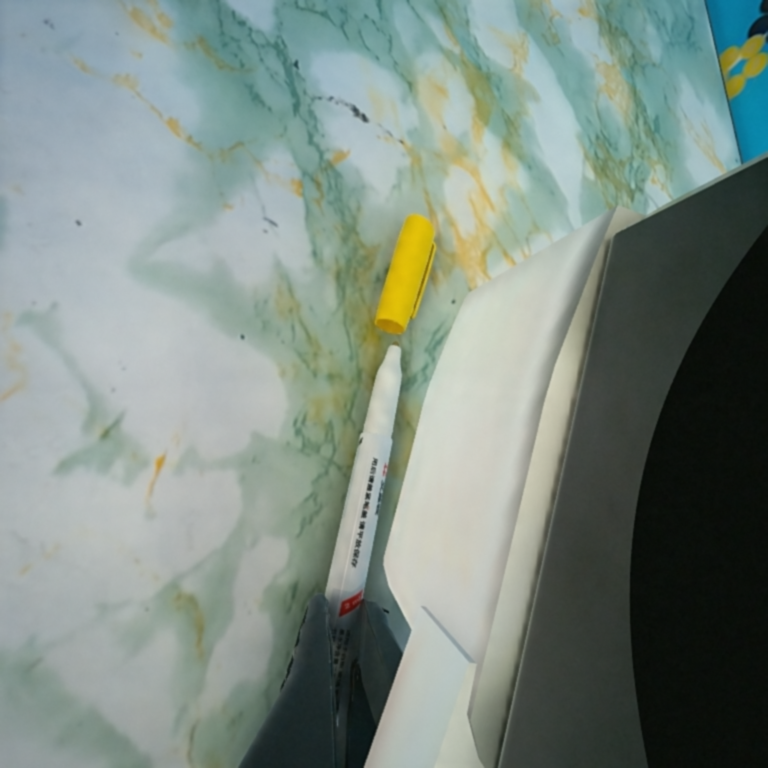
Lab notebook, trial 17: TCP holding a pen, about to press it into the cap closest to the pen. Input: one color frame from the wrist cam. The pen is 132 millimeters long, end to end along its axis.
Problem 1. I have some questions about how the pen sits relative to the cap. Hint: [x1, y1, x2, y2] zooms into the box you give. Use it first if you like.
[320, 280, 470, 430]
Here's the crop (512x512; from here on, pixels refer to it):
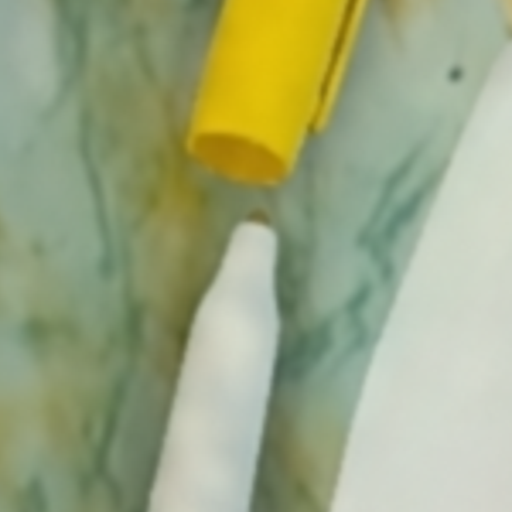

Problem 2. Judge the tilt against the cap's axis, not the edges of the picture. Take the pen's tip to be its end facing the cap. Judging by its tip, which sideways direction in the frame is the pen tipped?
Left

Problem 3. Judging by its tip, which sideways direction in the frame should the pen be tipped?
Right

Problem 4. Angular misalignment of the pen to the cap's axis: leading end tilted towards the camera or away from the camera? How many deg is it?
1° away
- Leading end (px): [260, 209]
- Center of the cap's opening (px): [238, 159]
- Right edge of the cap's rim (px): [284, 172]
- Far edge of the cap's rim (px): [233, 178]
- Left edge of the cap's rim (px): [192, 145]
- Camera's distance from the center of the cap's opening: 15.4 cm
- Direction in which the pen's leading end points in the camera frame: [0.19, -0.93, 0.32]
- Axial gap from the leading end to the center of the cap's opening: 4.6 mm
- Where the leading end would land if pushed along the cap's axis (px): [272, 167]
